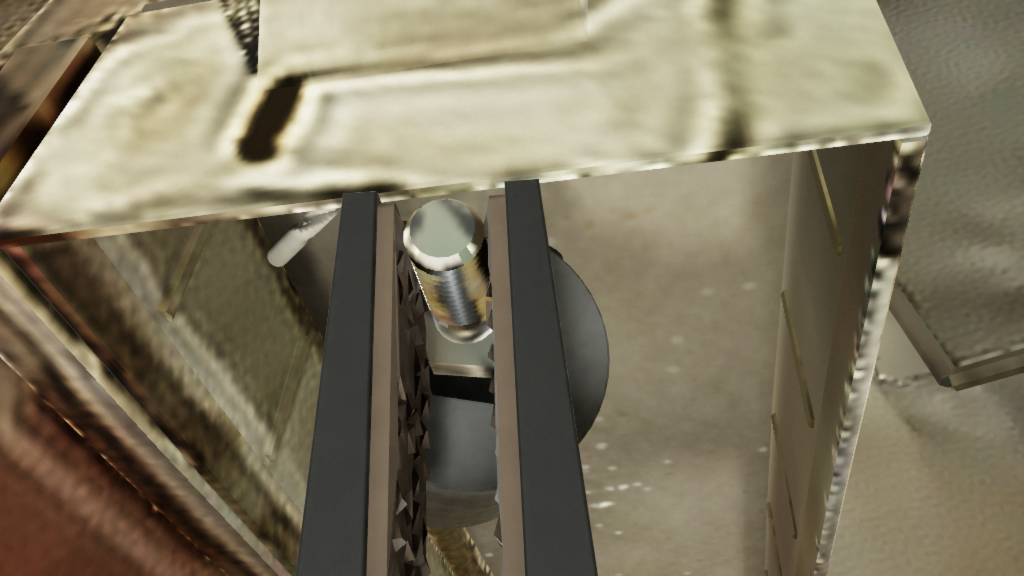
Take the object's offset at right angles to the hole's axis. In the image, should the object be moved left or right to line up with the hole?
Right
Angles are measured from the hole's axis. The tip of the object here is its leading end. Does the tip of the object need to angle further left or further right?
Further left
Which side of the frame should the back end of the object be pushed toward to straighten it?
Right
